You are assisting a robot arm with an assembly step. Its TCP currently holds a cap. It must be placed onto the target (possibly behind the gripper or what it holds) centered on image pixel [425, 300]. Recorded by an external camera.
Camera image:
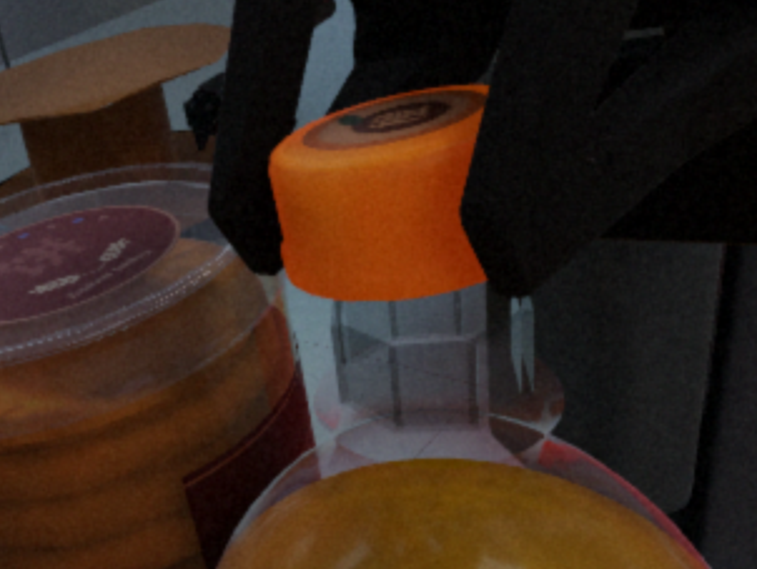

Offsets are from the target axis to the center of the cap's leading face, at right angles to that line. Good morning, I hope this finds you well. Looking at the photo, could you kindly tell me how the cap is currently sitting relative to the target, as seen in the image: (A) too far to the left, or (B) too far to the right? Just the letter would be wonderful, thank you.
A
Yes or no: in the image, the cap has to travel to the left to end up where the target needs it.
No
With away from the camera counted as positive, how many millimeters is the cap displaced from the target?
-2 mm
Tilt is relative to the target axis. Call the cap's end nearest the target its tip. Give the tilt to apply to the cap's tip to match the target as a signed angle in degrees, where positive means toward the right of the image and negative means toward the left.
-4.1°
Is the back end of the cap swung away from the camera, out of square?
Yes
